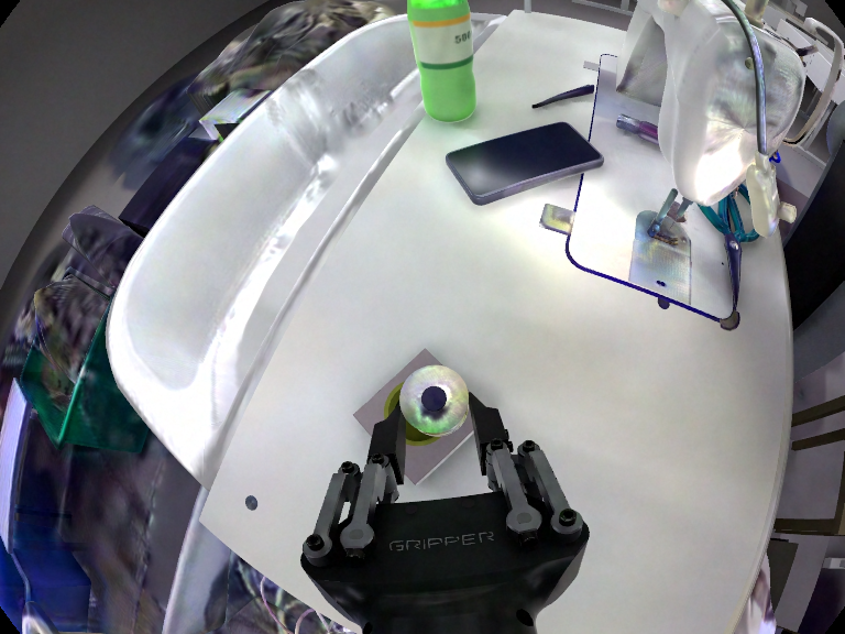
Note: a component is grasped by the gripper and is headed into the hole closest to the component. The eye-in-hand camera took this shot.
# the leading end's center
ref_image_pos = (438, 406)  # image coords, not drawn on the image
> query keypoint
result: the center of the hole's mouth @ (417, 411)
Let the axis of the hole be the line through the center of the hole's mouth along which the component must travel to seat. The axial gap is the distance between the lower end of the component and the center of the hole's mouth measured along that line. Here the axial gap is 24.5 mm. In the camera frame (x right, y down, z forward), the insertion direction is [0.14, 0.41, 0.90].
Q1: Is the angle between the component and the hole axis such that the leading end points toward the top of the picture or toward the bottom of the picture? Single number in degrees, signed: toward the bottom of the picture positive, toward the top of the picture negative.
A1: -1
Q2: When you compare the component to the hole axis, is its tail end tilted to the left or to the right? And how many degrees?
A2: 1° right
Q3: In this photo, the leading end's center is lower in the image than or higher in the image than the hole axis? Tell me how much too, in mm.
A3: 1.2 mm lower
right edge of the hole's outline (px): (448, 410)
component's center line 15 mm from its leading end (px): (435, 402)
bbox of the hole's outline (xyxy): [388, 382, 448, 441]
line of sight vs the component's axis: 10°
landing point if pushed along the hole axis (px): (441, 412)
